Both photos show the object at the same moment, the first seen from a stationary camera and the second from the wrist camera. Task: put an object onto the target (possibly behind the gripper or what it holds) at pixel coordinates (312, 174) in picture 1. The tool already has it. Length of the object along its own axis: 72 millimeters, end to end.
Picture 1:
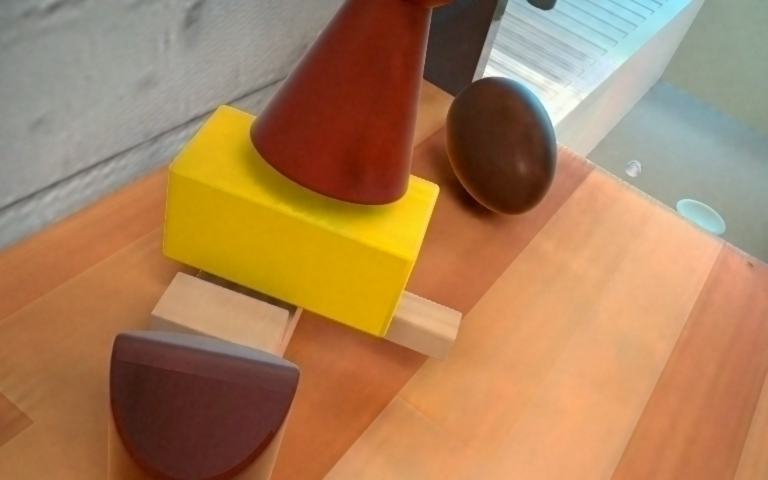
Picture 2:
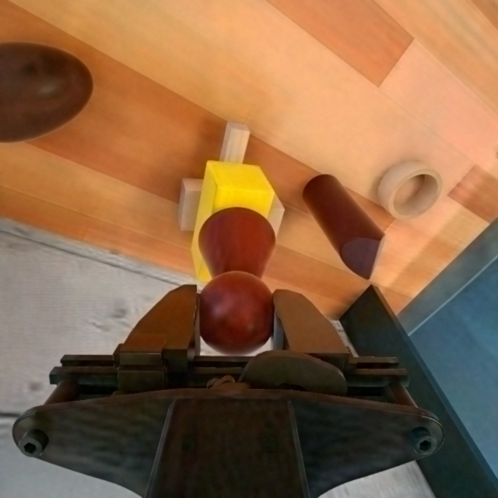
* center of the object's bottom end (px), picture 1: [329, 160]
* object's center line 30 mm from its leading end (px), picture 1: [377, 40]
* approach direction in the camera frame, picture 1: [-0.25, 0.71, 0.66]
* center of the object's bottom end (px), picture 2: [237, 241]
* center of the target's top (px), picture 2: [234, 239]
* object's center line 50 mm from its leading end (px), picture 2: [236, 303]
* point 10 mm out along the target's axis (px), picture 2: [238, 251]
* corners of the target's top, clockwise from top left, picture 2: [216, 186], [276, 191], [248, 283], [197, 282]
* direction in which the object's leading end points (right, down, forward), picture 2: [-0.02, -0.51, 0.86]
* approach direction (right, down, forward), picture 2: [-0.24, -0.60, 0.77]
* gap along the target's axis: 5.5 mm
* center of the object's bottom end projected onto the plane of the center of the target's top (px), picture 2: [234, 235]
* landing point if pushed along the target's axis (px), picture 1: [324, 178]
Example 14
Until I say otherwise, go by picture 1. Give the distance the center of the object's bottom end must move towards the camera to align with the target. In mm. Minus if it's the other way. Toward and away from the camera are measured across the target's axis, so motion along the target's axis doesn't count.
0.0
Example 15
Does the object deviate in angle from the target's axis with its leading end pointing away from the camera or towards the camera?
towards
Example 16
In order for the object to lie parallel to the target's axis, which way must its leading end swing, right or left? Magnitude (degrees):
right, 7°
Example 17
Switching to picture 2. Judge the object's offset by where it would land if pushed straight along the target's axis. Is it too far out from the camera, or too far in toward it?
Too far in toward the camera, 2.7 mm.
